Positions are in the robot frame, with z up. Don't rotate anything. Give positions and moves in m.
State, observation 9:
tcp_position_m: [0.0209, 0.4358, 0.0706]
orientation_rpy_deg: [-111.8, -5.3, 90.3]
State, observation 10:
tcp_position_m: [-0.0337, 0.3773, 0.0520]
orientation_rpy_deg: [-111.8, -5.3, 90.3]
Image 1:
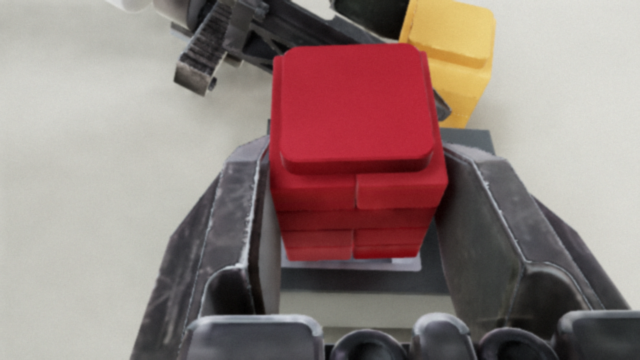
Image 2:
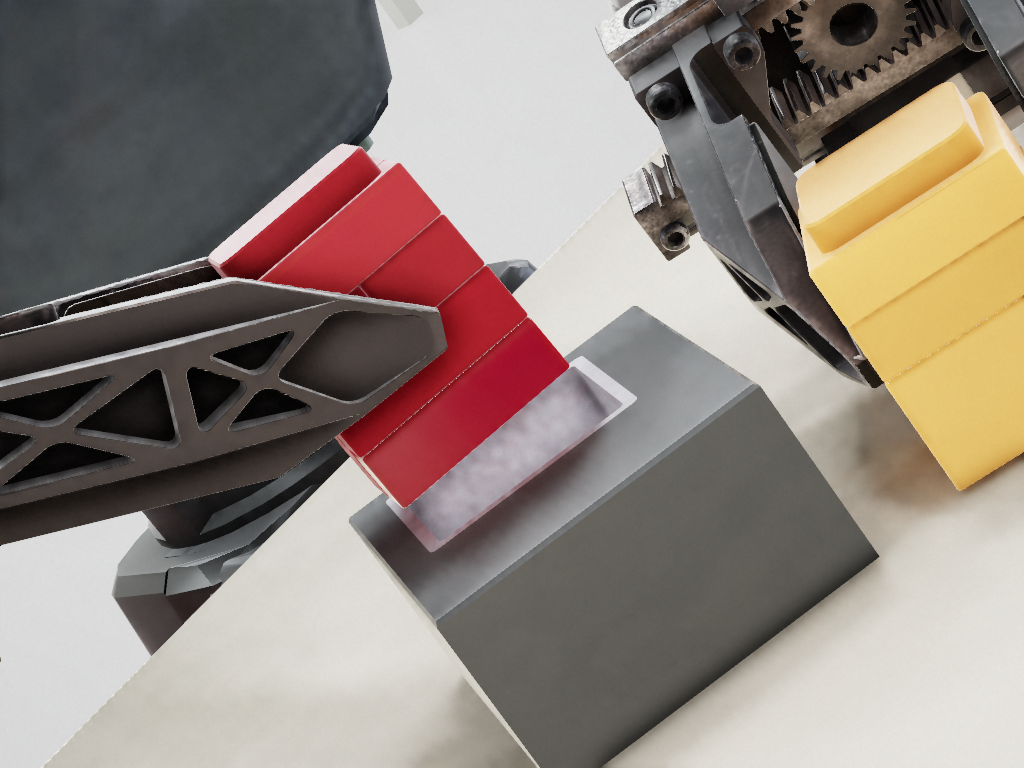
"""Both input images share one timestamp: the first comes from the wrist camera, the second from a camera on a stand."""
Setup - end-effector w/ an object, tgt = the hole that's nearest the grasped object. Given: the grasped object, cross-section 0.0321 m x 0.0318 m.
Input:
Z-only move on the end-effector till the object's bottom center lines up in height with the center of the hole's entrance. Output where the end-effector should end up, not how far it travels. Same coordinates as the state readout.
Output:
[-0.0337, 0.3773, 0.0460]
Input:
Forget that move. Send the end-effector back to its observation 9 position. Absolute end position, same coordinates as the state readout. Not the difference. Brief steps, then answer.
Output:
Now at [-0.0337, 0.3773, 0.0520]
Move by [0.0546, 0.0585, 0.0186]
x: -0.0337 + 0.0546 = 0.0209
y: 0.3773 + 0.0585 = 0.4358
z: 0.0520 + 0.0186 = 0.0706
=> [0.0209, 0.4358, 0.0706]
